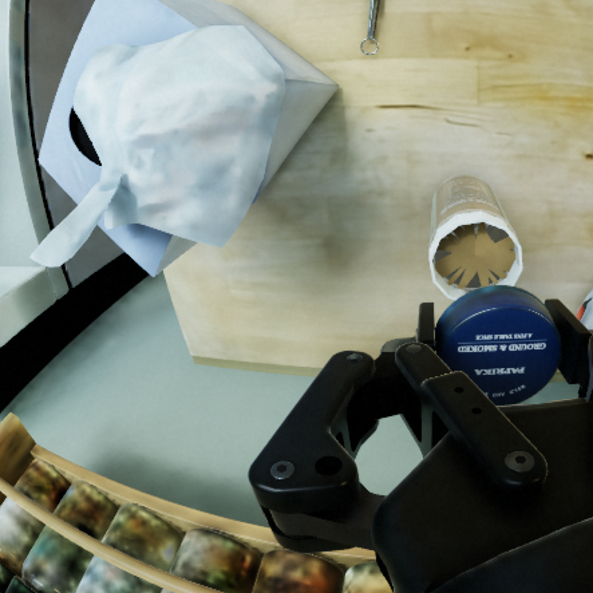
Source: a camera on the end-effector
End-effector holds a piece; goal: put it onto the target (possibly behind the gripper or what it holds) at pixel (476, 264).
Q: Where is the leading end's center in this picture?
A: [493, 340]

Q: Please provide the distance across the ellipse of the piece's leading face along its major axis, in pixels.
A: 122 px

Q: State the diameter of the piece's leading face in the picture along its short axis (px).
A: 99 px

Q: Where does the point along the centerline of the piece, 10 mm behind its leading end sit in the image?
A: [498, 354]

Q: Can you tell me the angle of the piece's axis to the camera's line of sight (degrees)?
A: 36°

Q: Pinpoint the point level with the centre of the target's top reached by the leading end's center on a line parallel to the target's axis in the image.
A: [484, 297]

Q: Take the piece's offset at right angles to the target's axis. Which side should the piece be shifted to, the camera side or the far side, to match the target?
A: The camera side, 18.8 mm.

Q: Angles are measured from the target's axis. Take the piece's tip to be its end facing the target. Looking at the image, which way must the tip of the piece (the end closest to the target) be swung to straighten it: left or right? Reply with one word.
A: right

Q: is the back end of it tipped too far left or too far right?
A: right

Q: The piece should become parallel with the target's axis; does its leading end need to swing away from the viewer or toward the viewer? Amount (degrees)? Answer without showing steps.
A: toward, 1°
